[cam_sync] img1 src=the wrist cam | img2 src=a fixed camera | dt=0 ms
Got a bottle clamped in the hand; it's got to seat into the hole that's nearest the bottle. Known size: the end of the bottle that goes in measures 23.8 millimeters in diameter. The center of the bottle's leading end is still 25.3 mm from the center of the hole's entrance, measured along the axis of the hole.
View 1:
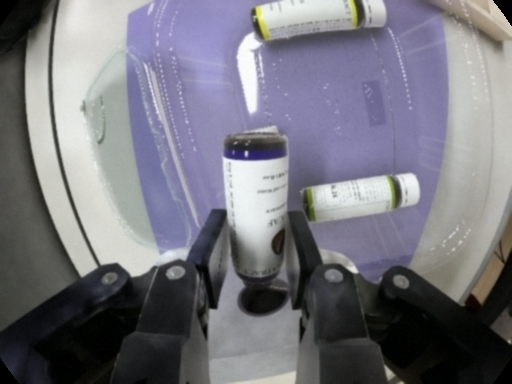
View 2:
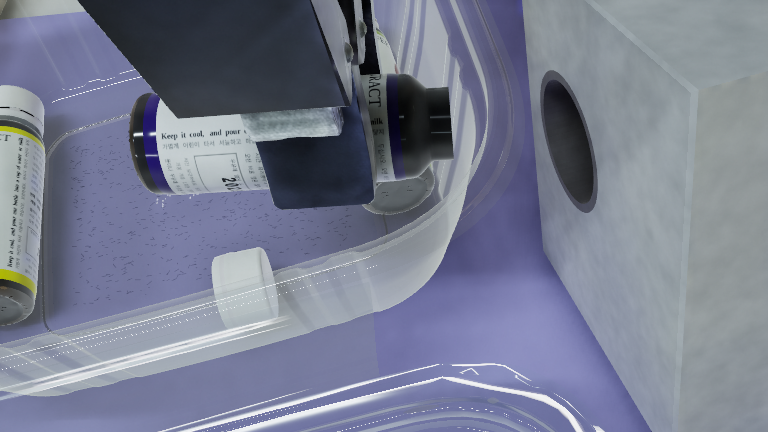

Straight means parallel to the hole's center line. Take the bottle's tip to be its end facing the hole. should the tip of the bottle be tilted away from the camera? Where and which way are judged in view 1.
no
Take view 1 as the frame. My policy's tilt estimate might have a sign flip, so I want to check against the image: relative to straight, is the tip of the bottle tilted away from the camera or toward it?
The tip is tilted away from the camera.
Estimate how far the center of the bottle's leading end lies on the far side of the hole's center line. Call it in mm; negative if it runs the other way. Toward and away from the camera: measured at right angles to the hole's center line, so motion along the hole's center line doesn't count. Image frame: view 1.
-12.0
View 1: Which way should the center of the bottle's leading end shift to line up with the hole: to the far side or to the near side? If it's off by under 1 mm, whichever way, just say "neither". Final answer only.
Far side
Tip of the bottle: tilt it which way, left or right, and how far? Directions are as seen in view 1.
13° to the right
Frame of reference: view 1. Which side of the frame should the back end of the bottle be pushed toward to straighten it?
Left
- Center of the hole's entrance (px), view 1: (263, 295)
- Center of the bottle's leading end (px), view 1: (258, 278)
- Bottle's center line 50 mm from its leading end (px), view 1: (255, 185)
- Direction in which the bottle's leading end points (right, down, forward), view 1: [0.02, 0.92, 0.39]
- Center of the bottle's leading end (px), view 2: (451, 123)
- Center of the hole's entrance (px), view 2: (567, 142)
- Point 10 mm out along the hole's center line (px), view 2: (525, 153)
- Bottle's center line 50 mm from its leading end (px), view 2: (230, 139)
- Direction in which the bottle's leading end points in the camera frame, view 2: [0.99, -0.06, -0.08]
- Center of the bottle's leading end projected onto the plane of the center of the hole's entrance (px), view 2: (561, 93)
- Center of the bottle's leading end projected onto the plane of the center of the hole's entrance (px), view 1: (269, 308)
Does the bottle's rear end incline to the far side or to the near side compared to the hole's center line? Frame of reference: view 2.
Far side
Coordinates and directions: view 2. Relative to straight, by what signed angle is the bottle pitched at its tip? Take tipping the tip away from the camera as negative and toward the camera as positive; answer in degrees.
+8°
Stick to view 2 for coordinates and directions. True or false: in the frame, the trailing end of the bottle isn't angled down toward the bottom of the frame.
True
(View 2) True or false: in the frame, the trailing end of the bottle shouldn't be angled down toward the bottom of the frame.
False
